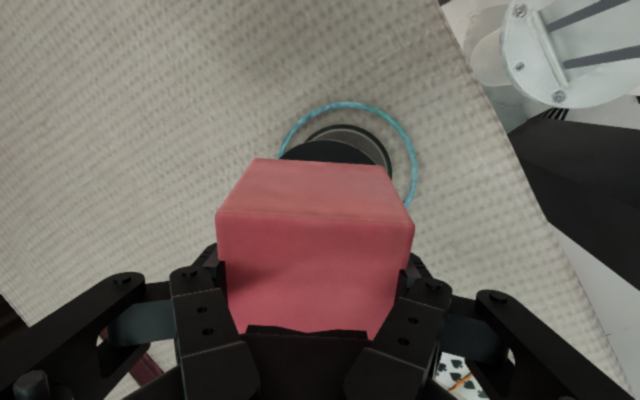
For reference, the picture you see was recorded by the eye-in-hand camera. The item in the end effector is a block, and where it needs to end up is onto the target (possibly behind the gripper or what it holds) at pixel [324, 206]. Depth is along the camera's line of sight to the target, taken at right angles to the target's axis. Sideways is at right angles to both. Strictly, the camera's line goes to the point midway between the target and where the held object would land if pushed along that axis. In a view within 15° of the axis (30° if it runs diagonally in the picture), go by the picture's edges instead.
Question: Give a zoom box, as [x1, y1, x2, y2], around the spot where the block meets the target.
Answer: [170, 90, 480, 400]
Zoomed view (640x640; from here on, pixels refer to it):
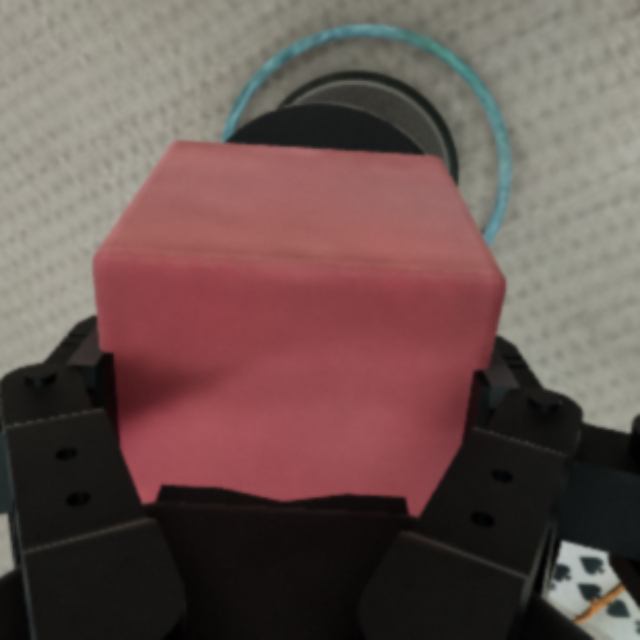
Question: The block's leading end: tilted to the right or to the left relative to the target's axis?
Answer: left
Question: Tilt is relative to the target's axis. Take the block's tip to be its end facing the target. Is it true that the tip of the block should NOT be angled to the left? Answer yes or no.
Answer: yes
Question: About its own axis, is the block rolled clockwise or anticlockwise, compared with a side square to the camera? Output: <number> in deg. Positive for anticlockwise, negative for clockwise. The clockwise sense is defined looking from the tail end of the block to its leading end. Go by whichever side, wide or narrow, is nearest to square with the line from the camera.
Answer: -1
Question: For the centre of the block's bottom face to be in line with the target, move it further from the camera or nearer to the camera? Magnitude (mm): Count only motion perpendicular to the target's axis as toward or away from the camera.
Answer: 0 mm
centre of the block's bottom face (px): (296, 267)
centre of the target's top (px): (319, 239)
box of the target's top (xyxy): [191, 103, 457, 361]
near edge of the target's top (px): (387, 121)
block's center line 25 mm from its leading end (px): (293, 313)
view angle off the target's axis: 20 deg
